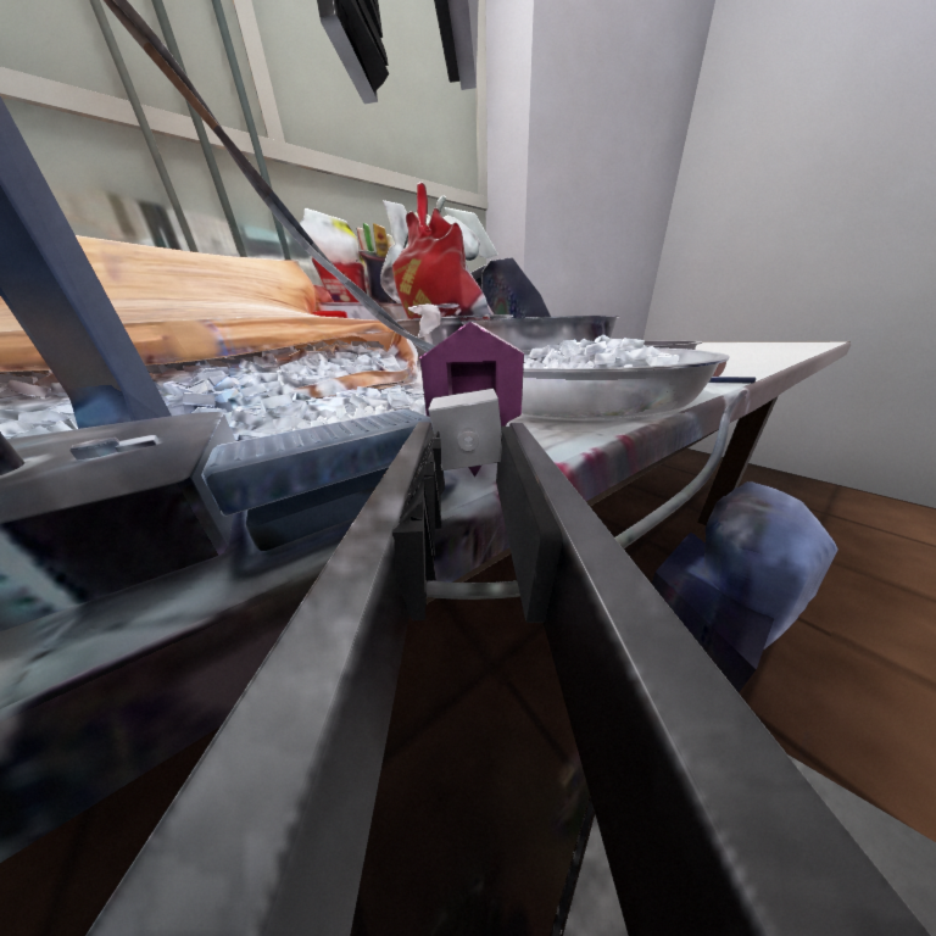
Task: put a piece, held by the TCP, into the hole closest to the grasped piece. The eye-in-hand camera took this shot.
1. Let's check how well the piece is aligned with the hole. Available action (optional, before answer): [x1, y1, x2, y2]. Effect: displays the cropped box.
[410, 350, 550, 490]
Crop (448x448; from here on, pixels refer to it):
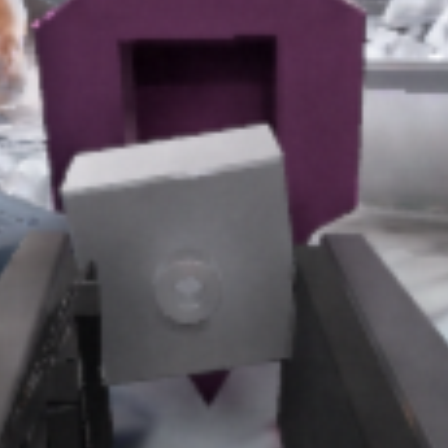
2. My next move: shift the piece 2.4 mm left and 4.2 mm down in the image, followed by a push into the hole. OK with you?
Not yet. That move goes the wrong way. Swing the piece's back end 7° left, pivoting on its leading end. Turn it 6° clockwise, as seen from its back end. Move the piece 2.4 mm left and 4.2 mm up in the image. Then slide it straight in.
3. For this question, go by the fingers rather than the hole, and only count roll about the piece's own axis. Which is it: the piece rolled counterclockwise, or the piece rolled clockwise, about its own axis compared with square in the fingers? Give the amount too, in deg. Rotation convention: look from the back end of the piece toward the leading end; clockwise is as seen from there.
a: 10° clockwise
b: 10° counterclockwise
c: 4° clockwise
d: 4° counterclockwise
b
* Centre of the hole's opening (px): [198, 119]
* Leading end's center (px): [185, 231]
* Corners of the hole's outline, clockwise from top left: [117, 40], [275, 35], [275, 194], [128, 196]
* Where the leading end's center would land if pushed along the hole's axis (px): [216, 152]
